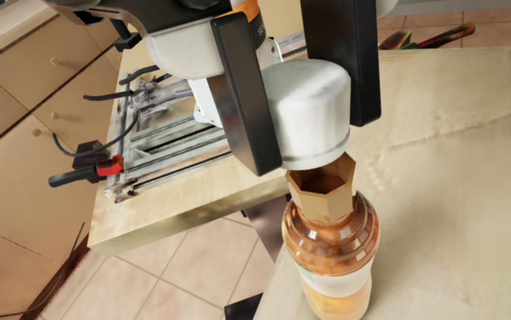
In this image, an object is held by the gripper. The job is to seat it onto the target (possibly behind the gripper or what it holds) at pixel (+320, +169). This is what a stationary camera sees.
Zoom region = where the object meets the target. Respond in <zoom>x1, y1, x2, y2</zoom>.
<zoom>180, 40, 380, 240</zoom>
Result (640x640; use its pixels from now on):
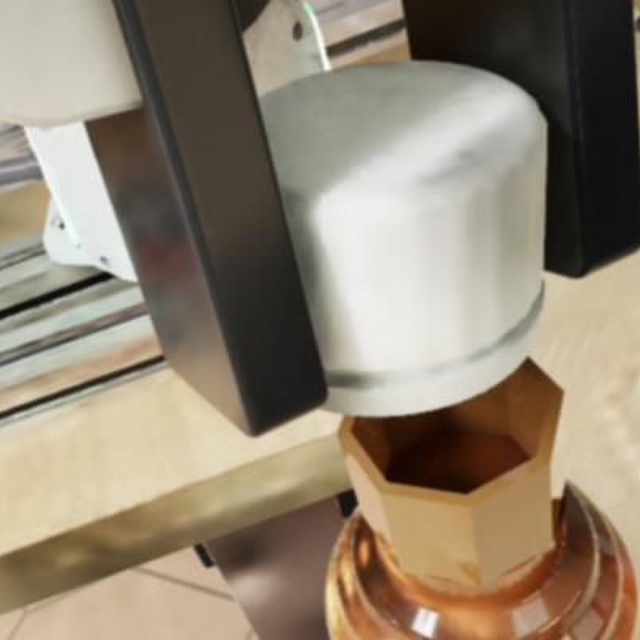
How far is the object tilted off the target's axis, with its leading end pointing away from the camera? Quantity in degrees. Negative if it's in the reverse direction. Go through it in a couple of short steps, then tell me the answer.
If it were straight, the object would be seen about 46° from end-on
It's seen about 53° from end-on
Its tail end leans 53 - 46 = 7° away from the camera, so its leading end points towards the camera
So: -7
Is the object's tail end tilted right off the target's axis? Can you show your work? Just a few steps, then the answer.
Leading end at (382,314)
20 mm back along its center line: (371,121)
If it were straight, that would be at (345,142)
The difference has a component of 29.4 px right
At about 12.39 px/mm, that's 29.4 / 12.39 = 2.4 mm
Its tail end leans asin(2.4 / 20) = 7° that way, so its leading end points left
So: Yes
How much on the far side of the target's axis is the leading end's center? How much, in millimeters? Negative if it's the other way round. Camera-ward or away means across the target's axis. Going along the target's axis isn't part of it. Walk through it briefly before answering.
Leading end at (382,314), target at (448,413)
Gap along the axis ≈ 15.4 mm
Pushed straight on, it lands at (404,412)
Its miss has a component of 8.0 px away from the camera
Scale that way ≈ 7.15 px/mm
Offset = 8.0 / 7.15 = 1.1 mm
So: +1.1
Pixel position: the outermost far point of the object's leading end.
(368,235)
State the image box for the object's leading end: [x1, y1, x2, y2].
[233, 234, 541, 419]
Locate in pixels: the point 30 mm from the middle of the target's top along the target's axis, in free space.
(412,191)
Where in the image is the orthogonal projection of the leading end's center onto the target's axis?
(432,313)
